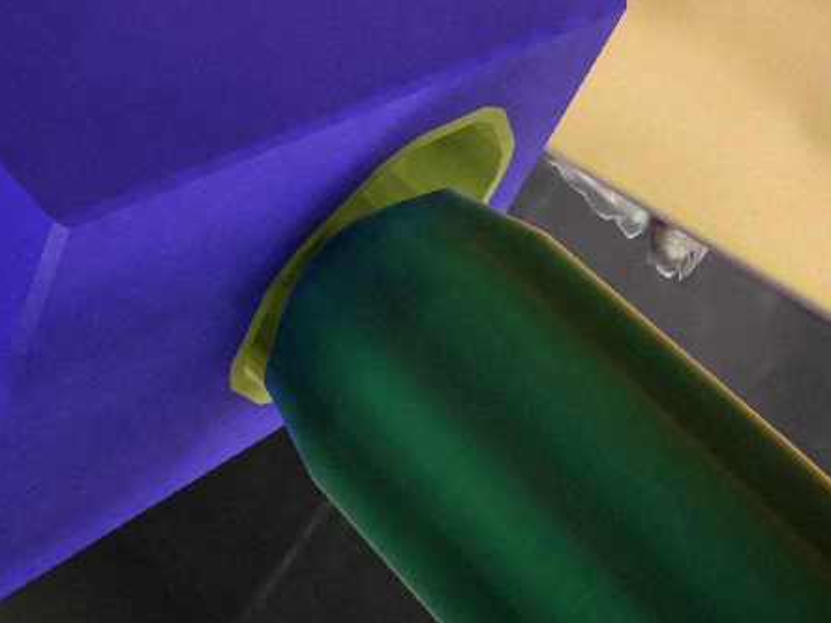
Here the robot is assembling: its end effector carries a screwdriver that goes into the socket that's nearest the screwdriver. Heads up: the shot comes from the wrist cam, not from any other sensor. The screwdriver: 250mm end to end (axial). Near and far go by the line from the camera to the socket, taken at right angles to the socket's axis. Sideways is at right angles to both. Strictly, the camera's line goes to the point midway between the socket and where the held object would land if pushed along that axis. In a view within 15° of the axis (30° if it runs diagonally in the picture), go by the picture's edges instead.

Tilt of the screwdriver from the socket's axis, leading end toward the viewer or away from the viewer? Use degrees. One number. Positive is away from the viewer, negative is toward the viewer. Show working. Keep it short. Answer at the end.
If it were straight, the screwdriver would be seen about 71° from end-on
It's seen about 72° from end-on
Its tail end leans 72 - 71 = 1° away from the viewer, so its leading end points toward the viewer
Final answer: -1
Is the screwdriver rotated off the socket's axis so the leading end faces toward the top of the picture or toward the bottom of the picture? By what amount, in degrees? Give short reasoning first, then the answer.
Leading end at (337, 262)
30 mm back along its center line: (663, 584)
If it were straight, that would be at (664, 584)
The difference has a component of 1.0 px toward the bottom of the picture
At about 16.16 px/mm, that's 1.0 / 16.16 = 0.1 mm
Its tail end leans asin(0.1 / 30) = 0° that way
Final answer: 0°
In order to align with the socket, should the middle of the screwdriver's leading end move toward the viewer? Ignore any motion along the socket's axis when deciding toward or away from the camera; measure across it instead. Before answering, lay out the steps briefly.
Leading end at (337, 262), socket at (379, 259)
Gap along the axis ≈ 1.6 mm
Pushed straight in, it lands at (322, 247)
Its miss has a component of 49.2 px toward the viewer
Scale that way ≈ 4.31 px/mm
Offset = 49.2 / 4.31 = 11.4 mm
Final answer: No
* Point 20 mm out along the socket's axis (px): (569, 442)
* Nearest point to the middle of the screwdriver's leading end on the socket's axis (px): (393, 272)
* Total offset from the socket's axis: 11.6 mm
